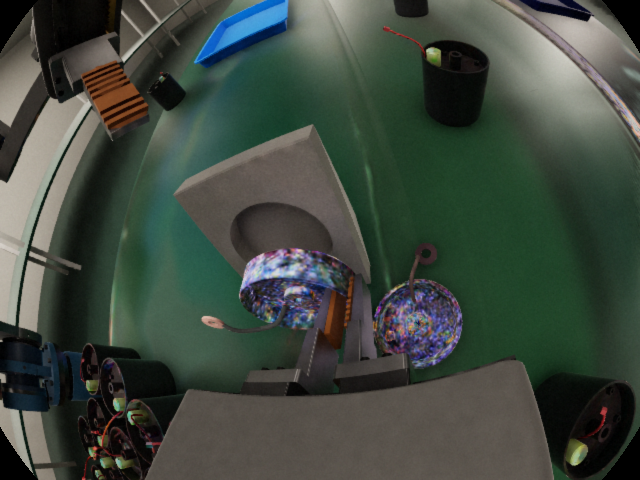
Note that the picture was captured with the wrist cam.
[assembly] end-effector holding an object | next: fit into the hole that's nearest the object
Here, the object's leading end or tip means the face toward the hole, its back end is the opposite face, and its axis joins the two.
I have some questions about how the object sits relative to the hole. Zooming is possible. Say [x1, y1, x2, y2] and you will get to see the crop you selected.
[140, 130, 410, 400]
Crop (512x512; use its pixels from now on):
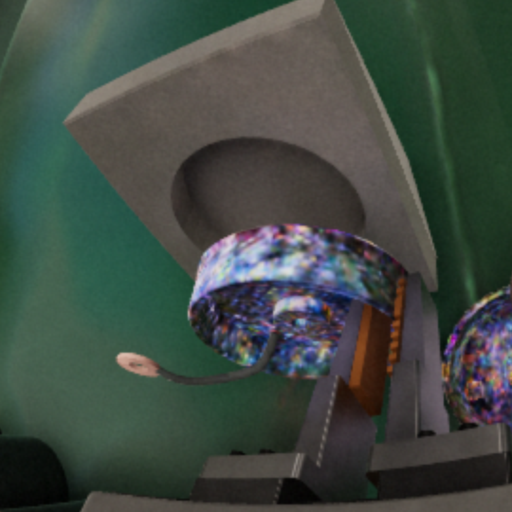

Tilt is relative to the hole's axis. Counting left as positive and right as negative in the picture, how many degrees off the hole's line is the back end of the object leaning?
-2.3°

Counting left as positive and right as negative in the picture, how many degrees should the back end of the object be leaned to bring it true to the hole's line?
2.3°

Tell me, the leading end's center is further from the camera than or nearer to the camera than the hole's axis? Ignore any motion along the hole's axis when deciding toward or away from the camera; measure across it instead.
Nearer

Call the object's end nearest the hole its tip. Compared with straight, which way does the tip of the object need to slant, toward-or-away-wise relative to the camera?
Away from the camera

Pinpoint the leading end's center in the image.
[305, 287]

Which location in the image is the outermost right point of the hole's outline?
[362, 239]

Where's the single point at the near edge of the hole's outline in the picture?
[278, 140]

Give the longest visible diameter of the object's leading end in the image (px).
210 px

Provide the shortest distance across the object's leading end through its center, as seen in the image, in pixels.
111 px

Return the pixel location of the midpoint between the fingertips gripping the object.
[396, 300]

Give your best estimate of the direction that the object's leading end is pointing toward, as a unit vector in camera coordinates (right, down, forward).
[0.06, -0.75, 0.66]

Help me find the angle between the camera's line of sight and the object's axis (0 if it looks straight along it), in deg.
58.9°

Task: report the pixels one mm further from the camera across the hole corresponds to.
1.7

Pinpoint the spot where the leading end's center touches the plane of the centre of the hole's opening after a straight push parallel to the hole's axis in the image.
[317, 218]

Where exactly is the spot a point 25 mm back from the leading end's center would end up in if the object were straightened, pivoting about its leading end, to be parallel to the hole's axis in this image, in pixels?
[295, 351]
